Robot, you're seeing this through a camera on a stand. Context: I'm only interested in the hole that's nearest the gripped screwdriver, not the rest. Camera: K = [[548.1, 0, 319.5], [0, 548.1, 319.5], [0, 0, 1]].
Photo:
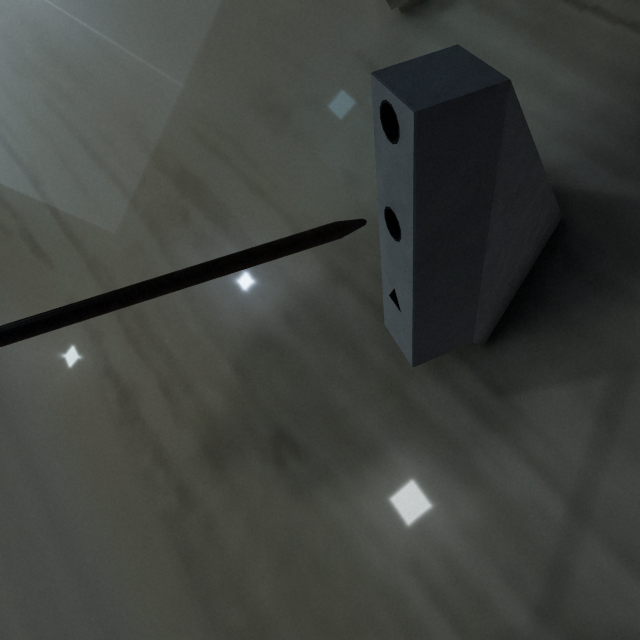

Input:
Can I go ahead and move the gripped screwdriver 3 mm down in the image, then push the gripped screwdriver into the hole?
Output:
Not yet. Tilt the gripped screwdriver's tail end 3° down in the image and 3° farther from the camera, pivoting on its leading end. Then make that move, and push it straight in.
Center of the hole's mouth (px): [392, 224]
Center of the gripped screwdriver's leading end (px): [367, 220]
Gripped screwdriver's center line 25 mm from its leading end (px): [283, 247]
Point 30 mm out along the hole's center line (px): [294, 261]
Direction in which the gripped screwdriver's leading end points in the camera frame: [0.92, -0.32, 0.22]
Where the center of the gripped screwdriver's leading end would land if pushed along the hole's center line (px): [388, 213]
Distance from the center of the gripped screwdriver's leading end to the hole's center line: 3 mm
